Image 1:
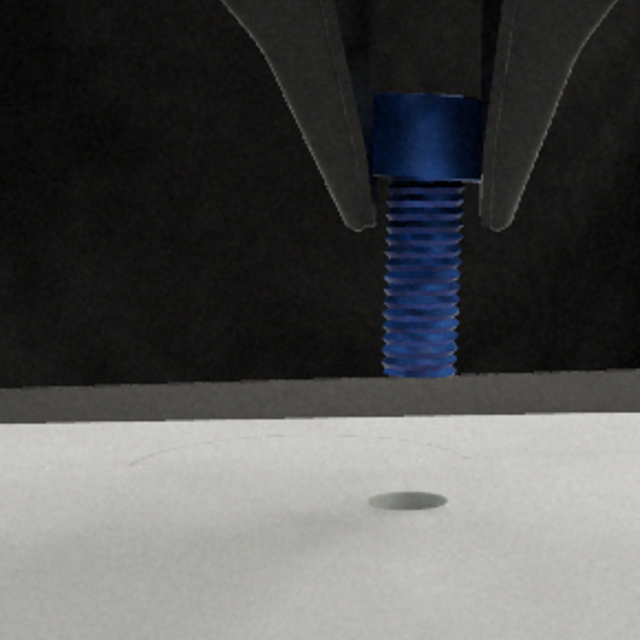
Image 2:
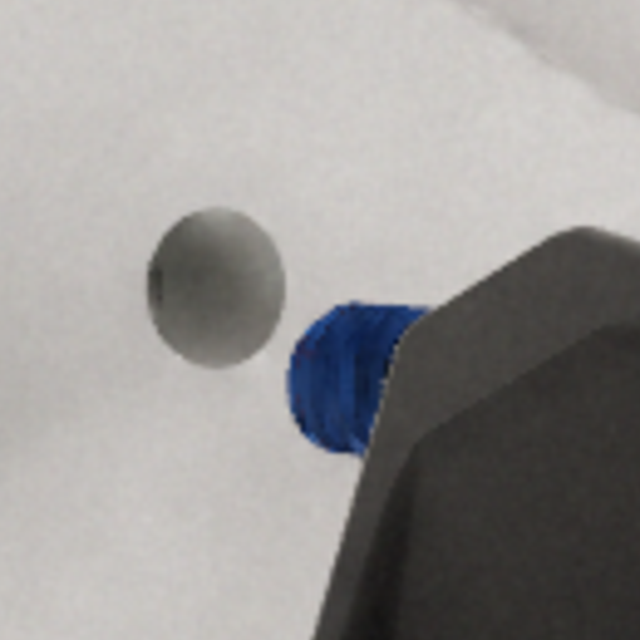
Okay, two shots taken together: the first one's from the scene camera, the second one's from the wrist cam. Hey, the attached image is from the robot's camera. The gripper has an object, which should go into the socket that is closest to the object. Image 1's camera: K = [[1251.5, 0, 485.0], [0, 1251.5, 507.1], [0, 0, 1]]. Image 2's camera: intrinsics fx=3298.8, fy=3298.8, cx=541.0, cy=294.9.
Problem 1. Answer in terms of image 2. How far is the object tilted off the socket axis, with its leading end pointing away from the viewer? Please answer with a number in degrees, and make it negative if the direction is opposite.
-2
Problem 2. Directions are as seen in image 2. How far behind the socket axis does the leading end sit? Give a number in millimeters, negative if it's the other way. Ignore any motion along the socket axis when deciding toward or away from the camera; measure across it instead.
-1.0
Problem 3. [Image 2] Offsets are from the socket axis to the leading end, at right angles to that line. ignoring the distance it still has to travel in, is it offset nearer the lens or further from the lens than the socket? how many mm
nearer the lens, 1.0 mm
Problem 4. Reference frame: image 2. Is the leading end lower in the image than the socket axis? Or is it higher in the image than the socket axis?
lower
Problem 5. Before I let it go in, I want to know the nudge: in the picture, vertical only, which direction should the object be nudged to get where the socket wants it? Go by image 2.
Up
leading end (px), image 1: (418, 372)
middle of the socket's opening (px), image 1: (407, 499)
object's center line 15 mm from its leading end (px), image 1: (424, 229)
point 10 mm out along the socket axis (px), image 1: (406, 413)
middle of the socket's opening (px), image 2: (218, 288)
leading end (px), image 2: (347, 377)
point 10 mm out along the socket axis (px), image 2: (313, 289)
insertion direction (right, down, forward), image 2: [-0.60, -0.01, 0.80]
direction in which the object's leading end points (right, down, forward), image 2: [-0.62, -0.04, 0.78]
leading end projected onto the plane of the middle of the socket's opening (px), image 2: (200, 370)
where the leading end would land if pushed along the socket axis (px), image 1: (419, 509)
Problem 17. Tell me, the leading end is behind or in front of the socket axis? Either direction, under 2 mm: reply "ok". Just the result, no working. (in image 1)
in front
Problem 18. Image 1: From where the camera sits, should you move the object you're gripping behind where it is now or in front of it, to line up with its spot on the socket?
Behind
